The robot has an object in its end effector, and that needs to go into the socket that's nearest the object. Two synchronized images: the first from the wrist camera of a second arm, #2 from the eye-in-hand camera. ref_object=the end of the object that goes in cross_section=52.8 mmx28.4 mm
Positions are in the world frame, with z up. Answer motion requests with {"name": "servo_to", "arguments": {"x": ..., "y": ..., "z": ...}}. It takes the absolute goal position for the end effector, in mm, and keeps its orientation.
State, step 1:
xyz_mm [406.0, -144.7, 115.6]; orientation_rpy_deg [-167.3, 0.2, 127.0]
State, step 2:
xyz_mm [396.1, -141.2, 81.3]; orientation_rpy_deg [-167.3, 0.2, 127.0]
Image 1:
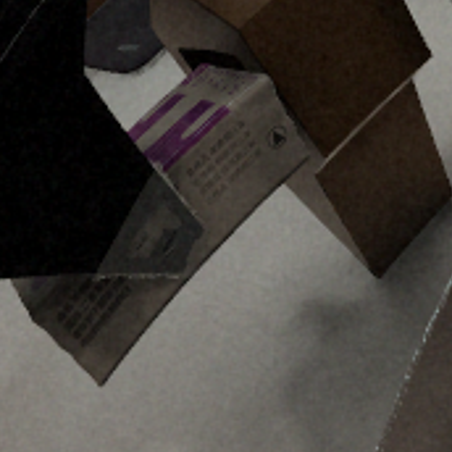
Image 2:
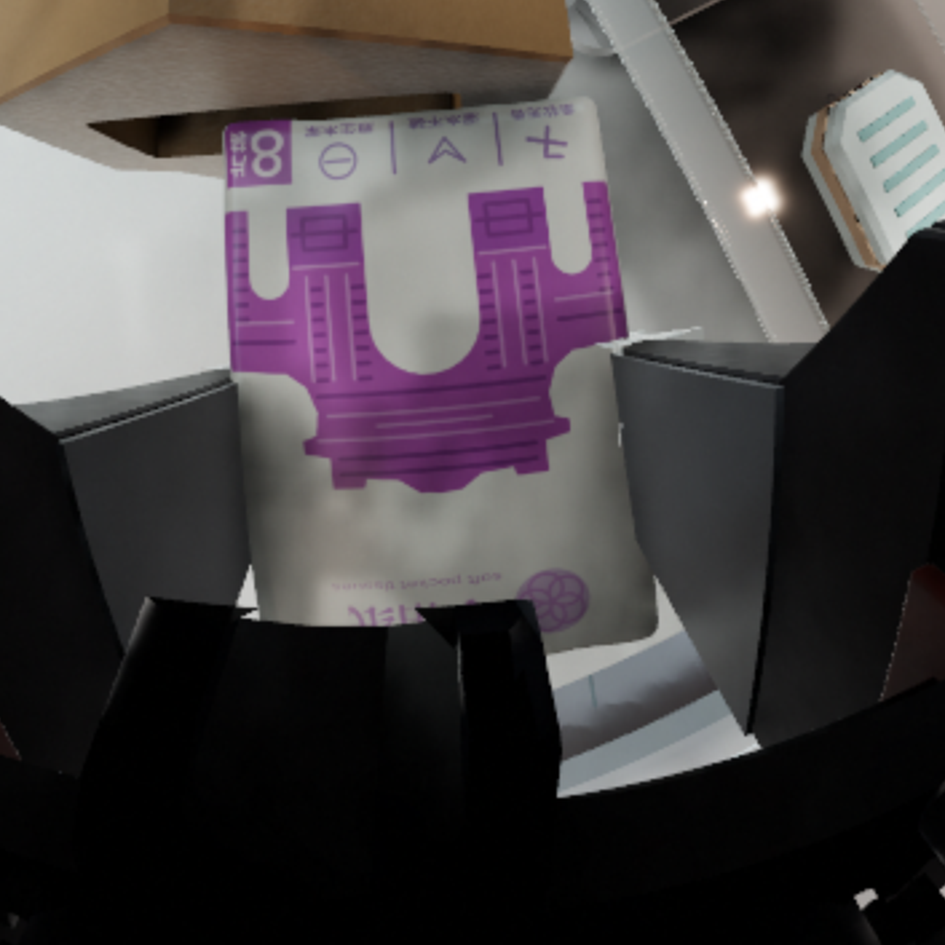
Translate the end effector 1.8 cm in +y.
{"name": "servo_to", "arguments": {"x": 396.1, "y": -123.2, "z": 81.3}}
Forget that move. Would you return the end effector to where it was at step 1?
{"name": "servo_to", "arguments": {"x": 406.0, "y": -144.7, "z": 115.6}}
